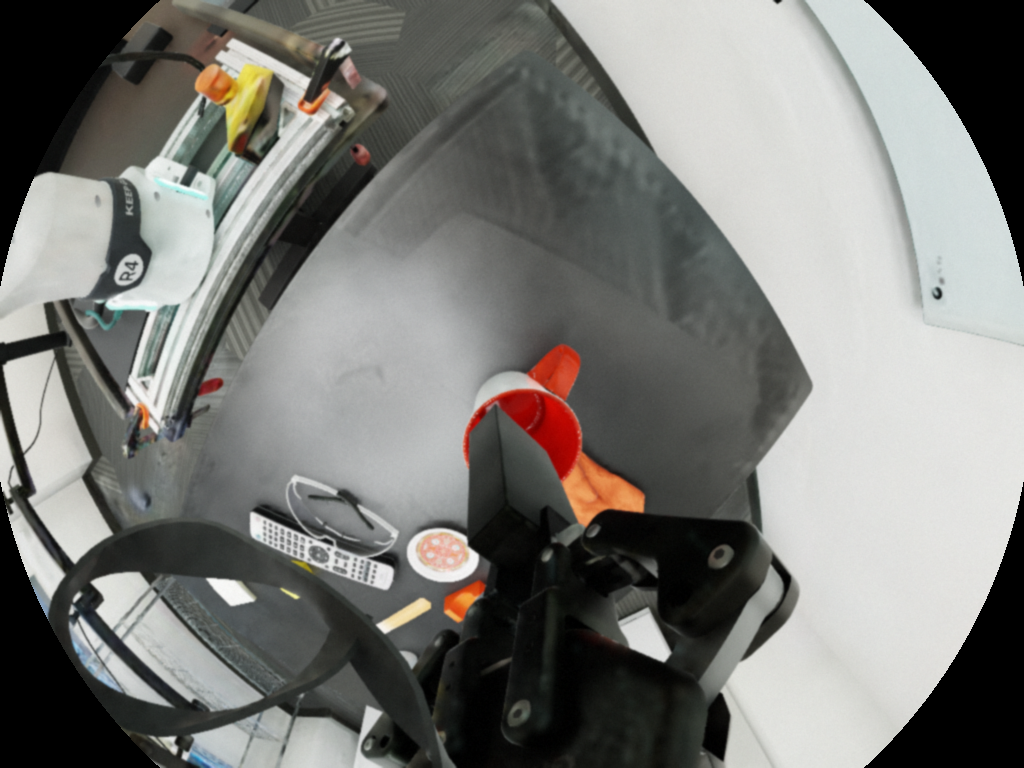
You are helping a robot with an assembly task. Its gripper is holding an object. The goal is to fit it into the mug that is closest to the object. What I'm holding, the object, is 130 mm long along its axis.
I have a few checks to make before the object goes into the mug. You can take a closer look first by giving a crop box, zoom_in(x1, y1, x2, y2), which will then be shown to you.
zoom_in(350, 300, 630, 580)
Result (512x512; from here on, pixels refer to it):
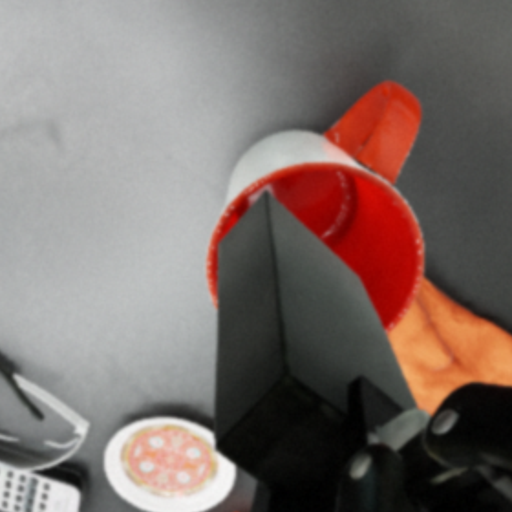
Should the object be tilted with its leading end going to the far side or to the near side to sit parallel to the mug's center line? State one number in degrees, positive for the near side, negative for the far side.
-0.3
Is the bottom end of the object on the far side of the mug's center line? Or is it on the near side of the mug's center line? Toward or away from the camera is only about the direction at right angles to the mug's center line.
Near side
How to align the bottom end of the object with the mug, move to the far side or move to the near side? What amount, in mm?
9.1 mm to the far side
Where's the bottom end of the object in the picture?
(289, 258)
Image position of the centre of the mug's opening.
(317, 270)
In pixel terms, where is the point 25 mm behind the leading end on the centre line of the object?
(295, 284)
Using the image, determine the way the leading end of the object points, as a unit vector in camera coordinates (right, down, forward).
[-0.09, -0.22, 0.97]
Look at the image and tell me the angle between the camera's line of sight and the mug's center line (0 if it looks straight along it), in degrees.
24.0
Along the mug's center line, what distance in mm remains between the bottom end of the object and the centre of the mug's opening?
3.1 mm
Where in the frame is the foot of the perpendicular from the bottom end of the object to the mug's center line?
(318, 273)
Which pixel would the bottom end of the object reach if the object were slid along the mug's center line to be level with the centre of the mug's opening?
(289, 255)
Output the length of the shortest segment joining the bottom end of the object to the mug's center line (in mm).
13.3
